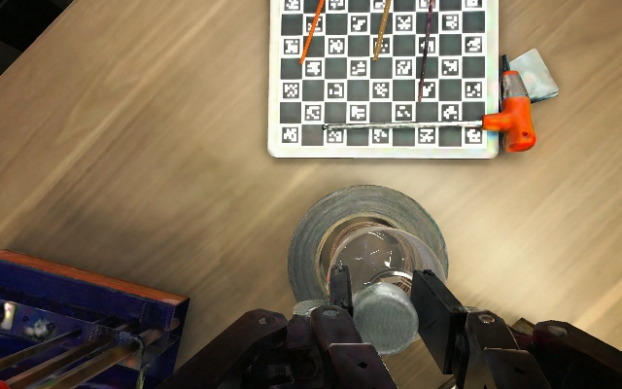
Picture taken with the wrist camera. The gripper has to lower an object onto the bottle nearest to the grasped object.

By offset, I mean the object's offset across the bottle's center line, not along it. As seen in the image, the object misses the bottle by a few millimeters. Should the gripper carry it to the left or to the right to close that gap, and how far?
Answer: To the right, 8 mm
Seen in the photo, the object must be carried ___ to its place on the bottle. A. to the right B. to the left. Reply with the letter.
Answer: A
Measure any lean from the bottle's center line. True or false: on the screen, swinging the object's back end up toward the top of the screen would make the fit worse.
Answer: False
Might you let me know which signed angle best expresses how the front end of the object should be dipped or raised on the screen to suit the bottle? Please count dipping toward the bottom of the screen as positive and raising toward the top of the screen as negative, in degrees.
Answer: +16°
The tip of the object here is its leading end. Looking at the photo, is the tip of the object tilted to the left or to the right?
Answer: To the left.
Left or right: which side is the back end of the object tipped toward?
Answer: Right
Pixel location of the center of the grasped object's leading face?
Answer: [380, 312]
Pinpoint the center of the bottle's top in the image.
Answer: [396, 302]
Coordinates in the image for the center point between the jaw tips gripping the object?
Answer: [379, 289]
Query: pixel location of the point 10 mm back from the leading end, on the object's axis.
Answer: [385, 326]
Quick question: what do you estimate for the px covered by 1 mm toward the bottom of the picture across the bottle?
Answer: 2.3
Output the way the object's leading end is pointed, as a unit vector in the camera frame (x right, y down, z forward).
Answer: [-0.02, -0.25, 0.97]
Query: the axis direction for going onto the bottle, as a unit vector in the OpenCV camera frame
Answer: [0.08, 0.03, 1.00]
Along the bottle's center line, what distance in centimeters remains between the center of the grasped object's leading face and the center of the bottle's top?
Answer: Hard to tell from nearly end-on: about 1.2 to 3.1 cm. A look from the side would help.
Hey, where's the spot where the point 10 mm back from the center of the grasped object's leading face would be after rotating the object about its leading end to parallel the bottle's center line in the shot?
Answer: [382, 319]
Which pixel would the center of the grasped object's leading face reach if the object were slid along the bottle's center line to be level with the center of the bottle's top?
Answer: [377, 303]
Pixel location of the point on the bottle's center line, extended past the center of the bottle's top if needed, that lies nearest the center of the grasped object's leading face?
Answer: [401, 311]
